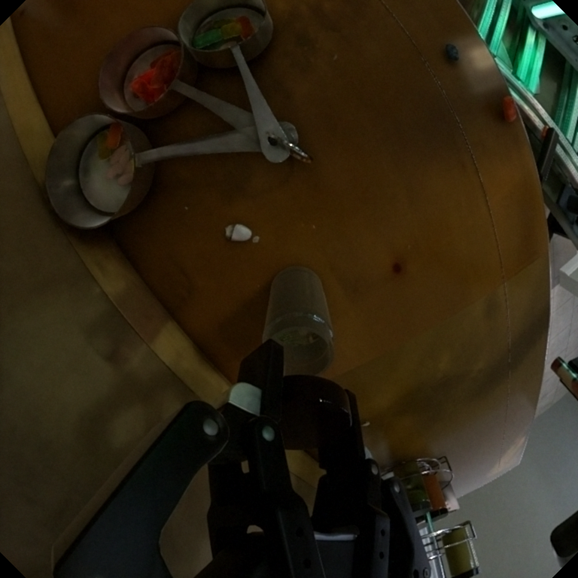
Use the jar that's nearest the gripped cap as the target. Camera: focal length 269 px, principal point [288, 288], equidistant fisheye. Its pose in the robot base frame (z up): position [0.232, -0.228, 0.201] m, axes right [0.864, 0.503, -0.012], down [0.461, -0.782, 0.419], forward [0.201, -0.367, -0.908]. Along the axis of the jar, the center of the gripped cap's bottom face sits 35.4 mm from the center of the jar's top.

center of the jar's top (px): [298, 356]
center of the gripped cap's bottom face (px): [298, 406]
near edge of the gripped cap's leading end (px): [297, 374]
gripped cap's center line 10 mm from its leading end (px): [298, 425]
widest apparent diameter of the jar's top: 71 px
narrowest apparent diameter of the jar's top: 54 px
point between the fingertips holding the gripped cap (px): [301, 376]
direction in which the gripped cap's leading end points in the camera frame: [0.01, -0.51, 0.86]
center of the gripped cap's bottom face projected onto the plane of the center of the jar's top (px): [297, 356]

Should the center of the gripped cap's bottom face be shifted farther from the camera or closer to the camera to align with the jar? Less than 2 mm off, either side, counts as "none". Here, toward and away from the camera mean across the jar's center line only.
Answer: none

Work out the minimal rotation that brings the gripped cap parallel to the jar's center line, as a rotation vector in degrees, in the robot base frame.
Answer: [-5, -3, 0]

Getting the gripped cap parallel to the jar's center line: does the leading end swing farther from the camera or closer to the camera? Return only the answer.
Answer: farther

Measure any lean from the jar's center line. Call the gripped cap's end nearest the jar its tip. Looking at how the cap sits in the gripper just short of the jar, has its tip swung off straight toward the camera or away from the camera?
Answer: Its tip has swung 6° toward the camera.

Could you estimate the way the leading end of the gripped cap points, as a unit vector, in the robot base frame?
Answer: [-0.06, 0.09, -0.99]

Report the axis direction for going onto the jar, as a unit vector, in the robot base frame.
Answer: [0.00, 0.00, -1.00]
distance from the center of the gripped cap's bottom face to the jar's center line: 0.8 mm
